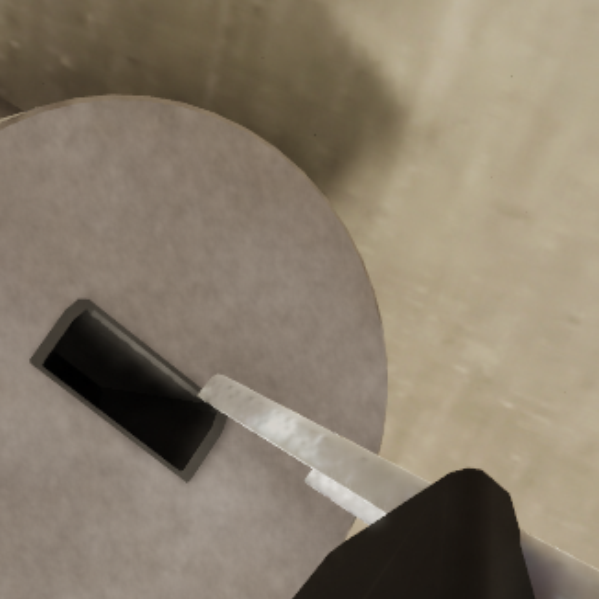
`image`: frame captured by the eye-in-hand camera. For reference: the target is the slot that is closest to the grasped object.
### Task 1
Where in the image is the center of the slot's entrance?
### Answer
(134, 388)
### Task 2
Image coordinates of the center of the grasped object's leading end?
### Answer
(262, 427)
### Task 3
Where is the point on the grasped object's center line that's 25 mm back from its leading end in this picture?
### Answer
(324, 464)
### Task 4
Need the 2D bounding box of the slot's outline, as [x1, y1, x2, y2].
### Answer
[41, 303, 222, 472]
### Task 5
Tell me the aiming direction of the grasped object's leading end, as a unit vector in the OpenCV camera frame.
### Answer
[-0.22, -0.06, 0.97]
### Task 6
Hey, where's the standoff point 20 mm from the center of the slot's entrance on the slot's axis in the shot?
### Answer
(204, 399)
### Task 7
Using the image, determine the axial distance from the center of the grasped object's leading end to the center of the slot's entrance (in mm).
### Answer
11.8
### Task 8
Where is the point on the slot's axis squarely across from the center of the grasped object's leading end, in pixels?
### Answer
(174, 395)
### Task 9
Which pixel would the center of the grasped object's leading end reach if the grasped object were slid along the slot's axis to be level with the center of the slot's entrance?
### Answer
(218, 419)
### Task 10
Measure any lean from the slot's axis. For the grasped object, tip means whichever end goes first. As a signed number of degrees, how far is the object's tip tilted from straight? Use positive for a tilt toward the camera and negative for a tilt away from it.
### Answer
-11.2°
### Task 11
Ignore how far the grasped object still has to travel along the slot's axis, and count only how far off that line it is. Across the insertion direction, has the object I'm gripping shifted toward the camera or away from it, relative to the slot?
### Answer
It has shifted away from the camera.
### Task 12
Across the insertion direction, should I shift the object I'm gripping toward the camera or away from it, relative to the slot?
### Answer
I should shift it toward the camera.
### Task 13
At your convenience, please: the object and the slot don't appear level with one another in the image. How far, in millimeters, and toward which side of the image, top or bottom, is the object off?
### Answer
Toward the bottom, 1.9 mm
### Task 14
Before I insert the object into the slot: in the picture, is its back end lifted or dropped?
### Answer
Dropped
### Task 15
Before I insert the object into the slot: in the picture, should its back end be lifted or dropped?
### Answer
Lifted
